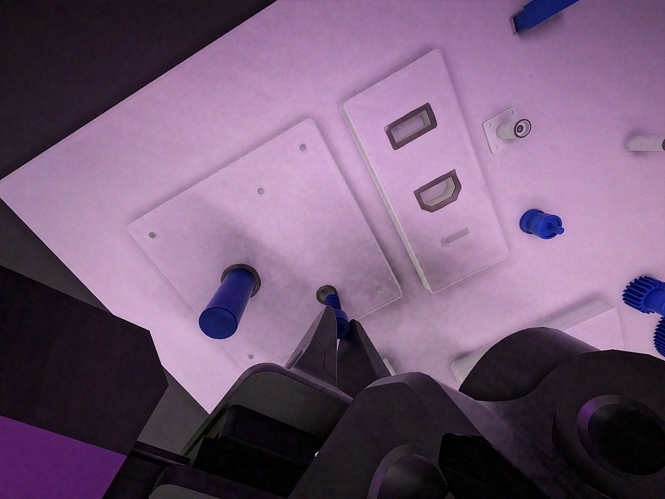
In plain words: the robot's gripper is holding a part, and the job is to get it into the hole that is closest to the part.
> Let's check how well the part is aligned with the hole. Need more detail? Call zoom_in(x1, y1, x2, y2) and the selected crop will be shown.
zoom_in(280, 250, 380, 350)
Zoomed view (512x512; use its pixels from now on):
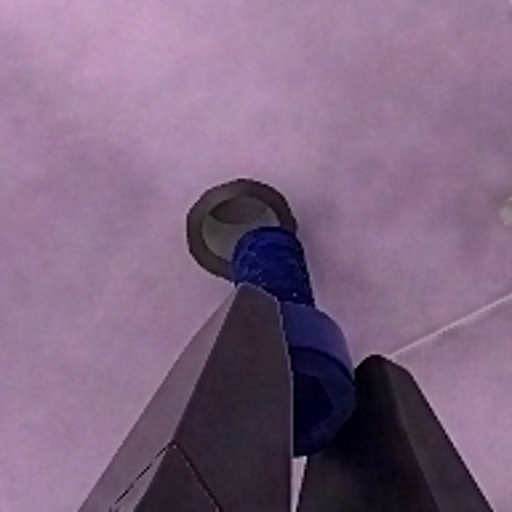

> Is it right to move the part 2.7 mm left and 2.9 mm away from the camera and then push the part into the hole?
Not yet. That move goes the wrong way. Shift the part 2.7 mm left and 2.9 mm toward the camera. Then push it straight in.

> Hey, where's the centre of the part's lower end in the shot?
[267, 255]

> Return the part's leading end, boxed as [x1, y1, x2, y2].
[231, 222, 303, 287]

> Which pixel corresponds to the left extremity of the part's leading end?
[231, 260]

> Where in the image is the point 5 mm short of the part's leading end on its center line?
[270, 277]

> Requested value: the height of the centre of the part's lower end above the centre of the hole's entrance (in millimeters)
1.0

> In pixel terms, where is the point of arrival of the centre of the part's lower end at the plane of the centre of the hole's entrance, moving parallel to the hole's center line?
[267, 251]
